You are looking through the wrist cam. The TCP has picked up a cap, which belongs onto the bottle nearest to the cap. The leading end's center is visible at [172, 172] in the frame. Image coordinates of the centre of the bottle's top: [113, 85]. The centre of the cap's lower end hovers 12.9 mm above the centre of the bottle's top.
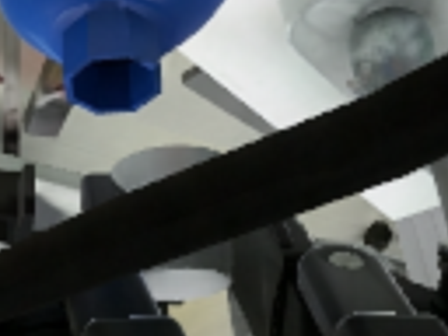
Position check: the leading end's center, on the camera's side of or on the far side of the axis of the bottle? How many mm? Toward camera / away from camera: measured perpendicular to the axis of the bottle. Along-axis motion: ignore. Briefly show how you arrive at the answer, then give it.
Leading end at [172, 172], bottle at [113, 85]
Gap along the axis ≈ 12.9 mm
Pushed straight on, it lands at [167, 119]
Its miss has a component of 38.7 px away from the camera
Scale that way ≈ 2.99 px/mm
Offset = 38.7 / 2.99 = 12.9 mm
Final answer: Far side, 12.9 mm
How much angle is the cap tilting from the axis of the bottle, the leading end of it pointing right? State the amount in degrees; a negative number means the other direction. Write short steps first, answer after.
Leading end at [172, 172]
20 mm back along its center line: [180, 268]
If it were straight, that would be at [181, 264]
The difference has a component of 1.3 px left
At about 5.45 px/mm, that's 1.3 / 5.45 = 0.2 mm
Its rear end leans asin(0.2 / 20) = 1° that way, so its leading end points right
Final answer: 1
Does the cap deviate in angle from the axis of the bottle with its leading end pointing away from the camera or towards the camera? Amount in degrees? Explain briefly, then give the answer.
If it were straight, the cap would be seen about 58° from end-on
It's seen about 65° from end-on
Its rear end leans 65 - 58 = 7° away from the camera, so its leading end points towards the camera
Final answer: Towards, 7 degrees
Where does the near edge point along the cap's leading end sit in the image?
[172, 142]
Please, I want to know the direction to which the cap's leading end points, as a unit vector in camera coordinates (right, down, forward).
[0.00, -0.91, 0.41]
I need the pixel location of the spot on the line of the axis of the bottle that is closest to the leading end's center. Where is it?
[116, 140]
